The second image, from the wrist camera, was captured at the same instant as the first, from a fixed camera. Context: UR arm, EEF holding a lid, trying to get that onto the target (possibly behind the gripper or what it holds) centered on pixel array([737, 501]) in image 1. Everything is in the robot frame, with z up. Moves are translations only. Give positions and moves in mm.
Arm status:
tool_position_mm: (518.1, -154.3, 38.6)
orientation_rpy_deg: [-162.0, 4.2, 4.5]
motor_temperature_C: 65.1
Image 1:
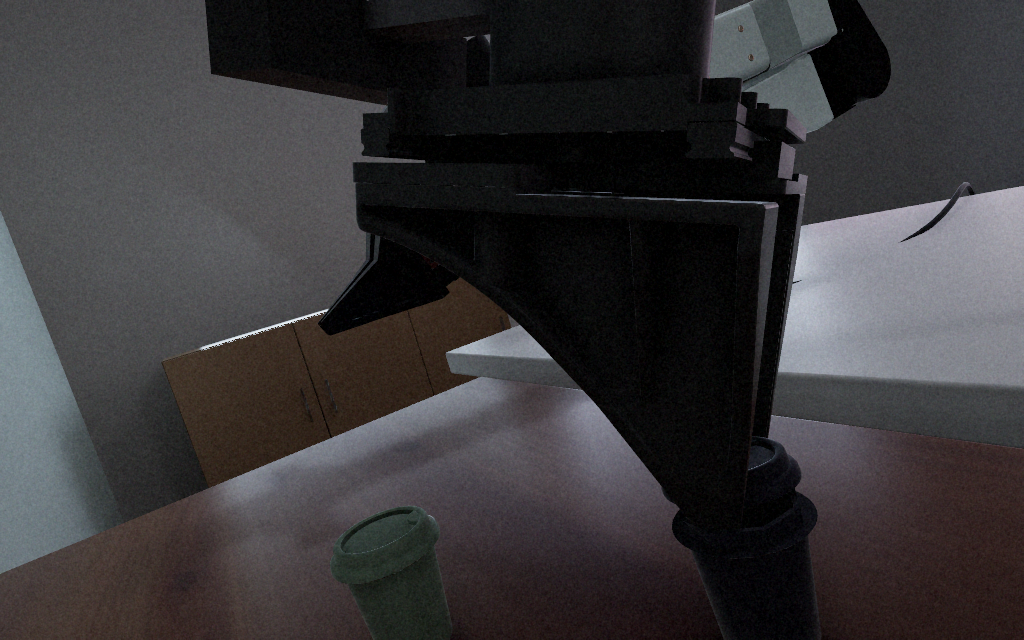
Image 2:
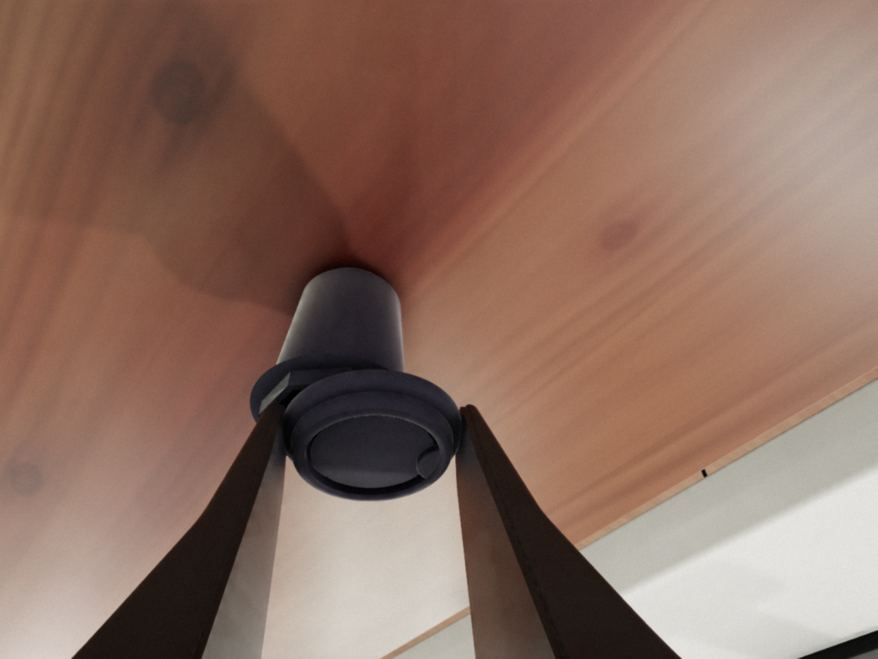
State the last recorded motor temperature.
65.1 C
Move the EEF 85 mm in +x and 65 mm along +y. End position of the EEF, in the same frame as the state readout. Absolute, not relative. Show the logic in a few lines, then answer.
Now at (518.1, -154.3, 38.6)
Move by (85.0, 65.0, 0.0)
x: 518.1 + 85.0 = 603.1
y: -154.3 + 65.0 = -89.3
z: 38.6 + 0.0 = 38.6
Final answer: (603.1, -89.3, 38.6)
